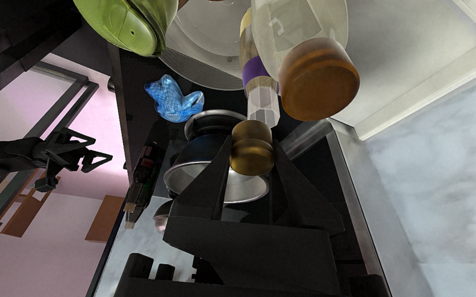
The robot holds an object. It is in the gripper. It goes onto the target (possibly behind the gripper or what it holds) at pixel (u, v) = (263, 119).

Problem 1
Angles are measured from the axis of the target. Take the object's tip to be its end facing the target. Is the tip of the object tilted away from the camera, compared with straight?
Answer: Yes
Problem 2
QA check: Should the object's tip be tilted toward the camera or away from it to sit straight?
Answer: The tip should be tilted 3.2° toward the camera.
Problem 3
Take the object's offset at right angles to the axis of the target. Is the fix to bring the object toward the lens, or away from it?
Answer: Toward the lens, 6 mm.
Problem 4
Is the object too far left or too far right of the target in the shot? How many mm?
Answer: Left, 11 mm
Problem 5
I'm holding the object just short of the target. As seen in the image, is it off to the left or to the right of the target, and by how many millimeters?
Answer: To the left, 11 mm
